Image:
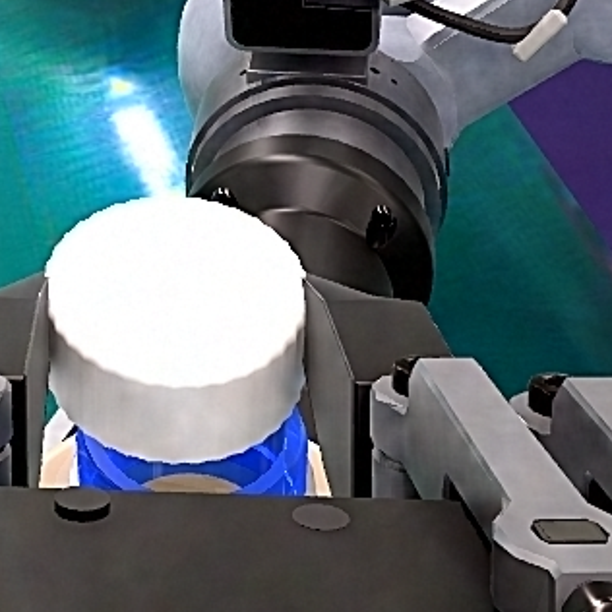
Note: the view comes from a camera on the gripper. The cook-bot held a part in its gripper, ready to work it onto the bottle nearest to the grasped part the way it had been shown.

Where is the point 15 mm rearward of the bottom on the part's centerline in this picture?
(175, 280)
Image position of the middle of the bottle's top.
(191, 420)
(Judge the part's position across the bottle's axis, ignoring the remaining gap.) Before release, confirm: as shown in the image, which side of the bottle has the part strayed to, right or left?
Left
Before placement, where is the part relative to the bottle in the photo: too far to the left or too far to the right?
It's too far to the left.
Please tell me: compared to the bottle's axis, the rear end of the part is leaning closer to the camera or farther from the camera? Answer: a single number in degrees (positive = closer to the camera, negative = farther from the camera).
1
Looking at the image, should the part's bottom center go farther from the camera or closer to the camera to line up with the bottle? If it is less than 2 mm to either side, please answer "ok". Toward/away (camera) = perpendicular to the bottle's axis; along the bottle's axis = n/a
Closer
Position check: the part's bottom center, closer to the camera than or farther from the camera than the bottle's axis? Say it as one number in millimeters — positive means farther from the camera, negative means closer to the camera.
8.7
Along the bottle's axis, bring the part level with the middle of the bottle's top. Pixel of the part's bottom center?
(174, 373)
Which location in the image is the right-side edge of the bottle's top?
(302, 422)
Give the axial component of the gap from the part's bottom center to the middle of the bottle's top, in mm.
2.5 mm
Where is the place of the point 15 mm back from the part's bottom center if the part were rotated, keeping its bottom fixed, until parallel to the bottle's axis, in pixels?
(172, 279)
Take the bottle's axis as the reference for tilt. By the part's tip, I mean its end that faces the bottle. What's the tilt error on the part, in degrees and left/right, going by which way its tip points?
2° left
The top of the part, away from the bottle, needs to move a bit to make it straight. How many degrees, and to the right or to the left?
2° to the left
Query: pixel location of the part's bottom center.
(173, 360)
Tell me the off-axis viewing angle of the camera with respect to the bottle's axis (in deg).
43°
